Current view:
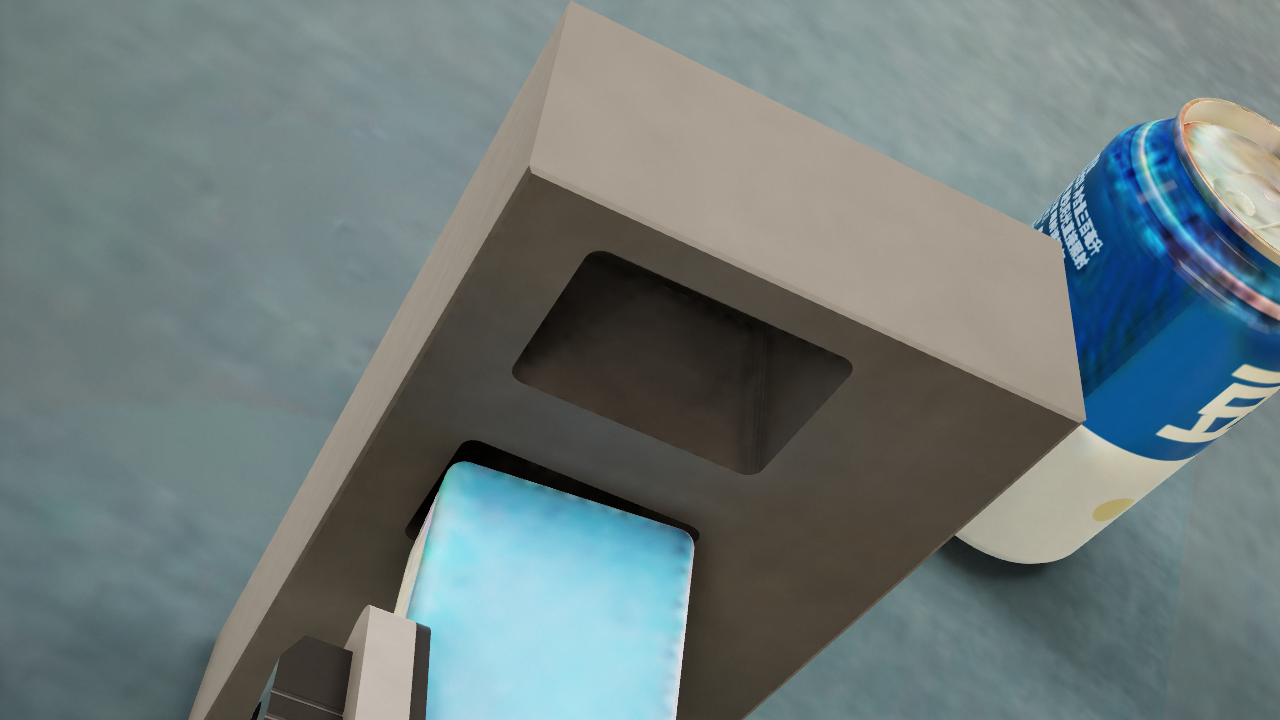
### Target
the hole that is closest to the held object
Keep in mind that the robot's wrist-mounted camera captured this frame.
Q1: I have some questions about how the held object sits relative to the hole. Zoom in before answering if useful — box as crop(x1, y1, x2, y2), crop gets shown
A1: crop(320, 220, 820, 720)
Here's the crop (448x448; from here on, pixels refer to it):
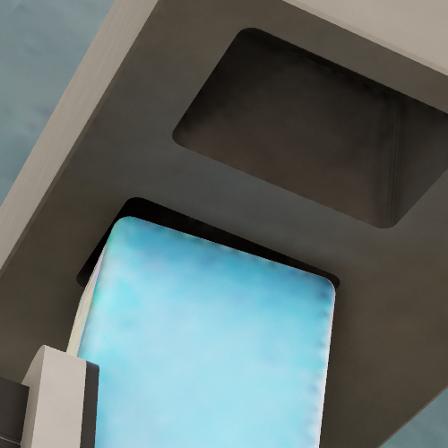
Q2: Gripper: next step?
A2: Roll the held object 6° clockwise, as seen from its tail end. Then push it straight in.
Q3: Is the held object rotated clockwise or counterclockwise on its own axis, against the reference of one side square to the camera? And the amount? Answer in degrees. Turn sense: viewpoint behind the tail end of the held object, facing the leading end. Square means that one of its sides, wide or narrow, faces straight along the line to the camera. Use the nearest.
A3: clockwise, 11°
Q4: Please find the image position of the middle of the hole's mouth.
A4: (206, 281)
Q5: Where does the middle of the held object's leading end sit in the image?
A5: (207, 285)
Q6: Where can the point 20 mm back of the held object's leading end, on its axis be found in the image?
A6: (183, 409)
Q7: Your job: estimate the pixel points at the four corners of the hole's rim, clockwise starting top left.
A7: (131, 193), (345, 279), (271, 358), (72, 282)
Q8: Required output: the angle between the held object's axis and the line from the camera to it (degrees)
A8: 55°
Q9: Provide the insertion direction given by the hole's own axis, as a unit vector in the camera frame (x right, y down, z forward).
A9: [0.10, -0.71, 0.70]
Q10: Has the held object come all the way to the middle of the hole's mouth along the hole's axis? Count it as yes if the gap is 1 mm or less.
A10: yes
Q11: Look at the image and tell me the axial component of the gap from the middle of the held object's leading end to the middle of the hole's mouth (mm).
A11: 0.9 mm
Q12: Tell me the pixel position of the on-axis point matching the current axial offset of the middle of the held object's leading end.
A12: (205, 286)
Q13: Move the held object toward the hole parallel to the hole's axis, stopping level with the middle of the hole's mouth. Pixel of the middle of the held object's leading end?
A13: (208, 280)
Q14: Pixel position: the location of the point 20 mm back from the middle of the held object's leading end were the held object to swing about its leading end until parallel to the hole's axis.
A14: (184, 407)
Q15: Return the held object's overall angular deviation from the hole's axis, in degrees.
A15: 2°
